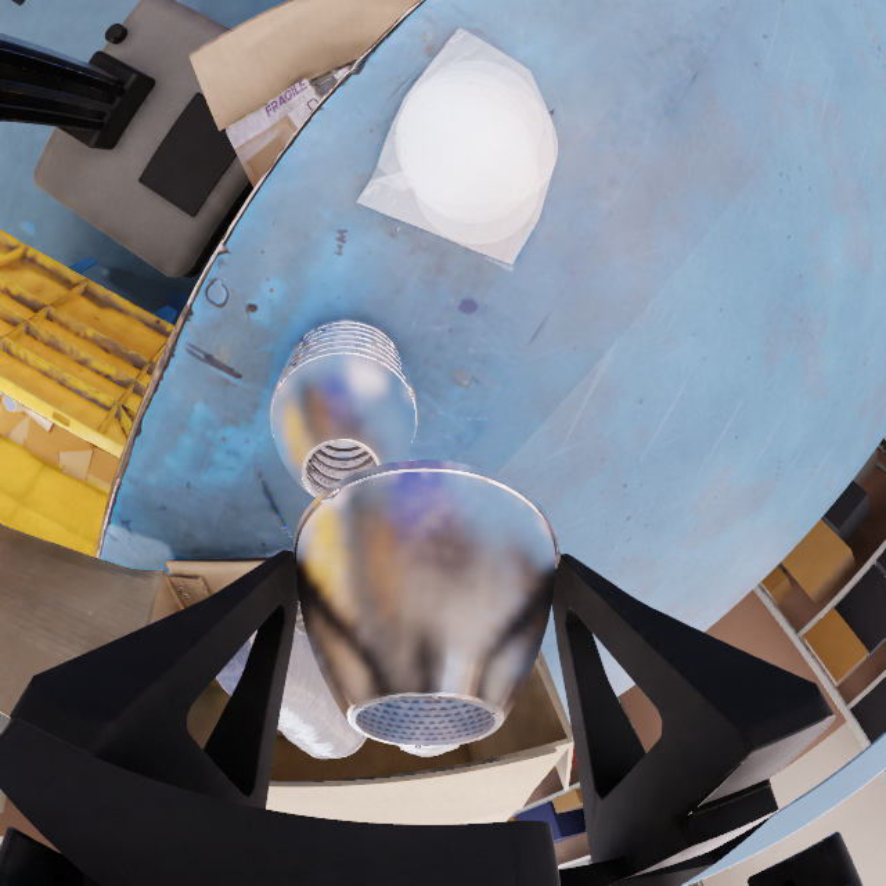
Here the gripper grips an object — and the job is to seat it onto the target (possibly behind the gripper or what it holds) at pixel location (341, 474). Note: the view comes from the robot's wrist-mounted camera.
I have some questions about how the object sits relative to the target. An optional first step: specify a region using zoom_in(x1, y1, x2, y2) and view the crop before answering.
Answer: zoom_in(120, 240, 670, 790)
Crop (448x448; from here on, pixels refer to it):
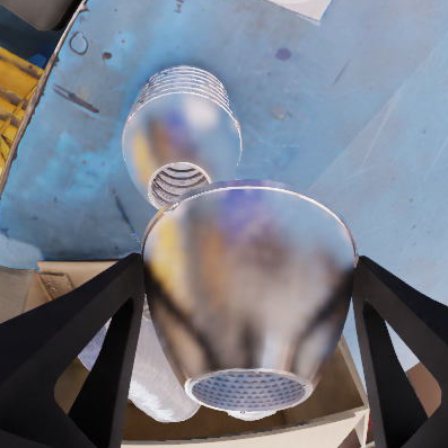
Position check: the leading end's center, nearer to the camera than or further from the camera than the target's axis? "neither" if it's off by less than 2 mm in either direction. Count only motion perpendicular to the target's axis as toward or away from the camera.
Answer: nearer
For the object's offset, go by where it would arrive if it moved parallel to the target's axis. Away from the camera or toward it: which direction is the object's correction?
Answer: Away from the camera.
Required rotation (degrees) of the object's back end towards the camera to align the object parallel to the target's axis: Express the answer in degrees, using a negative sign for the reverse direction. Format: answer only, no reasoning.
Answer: 1
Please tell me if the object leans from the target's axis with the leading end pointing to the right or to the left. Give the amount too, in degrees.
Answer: 9° right
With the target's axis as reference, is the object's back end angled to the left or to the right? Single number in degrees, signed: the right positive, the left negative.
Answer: -9
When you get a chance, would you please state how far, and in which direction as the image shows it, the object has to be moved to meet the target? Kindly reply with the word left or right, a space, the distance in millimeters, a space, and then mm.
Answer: left 24 mm
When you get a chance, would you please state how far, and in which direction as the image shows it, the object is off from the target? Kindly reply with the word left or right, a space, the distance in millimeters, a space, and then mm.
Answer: right 24 mm
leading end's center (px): [248, 267]
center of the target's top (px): [180, 190]
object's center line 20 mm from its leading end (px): [248, 317]
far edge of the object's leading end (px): [249, 324]
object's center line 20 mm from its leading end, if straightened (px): [259, 315]
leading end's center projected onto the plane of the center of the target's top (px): [229, 169]
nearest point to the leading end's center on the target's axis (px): [180, 292]
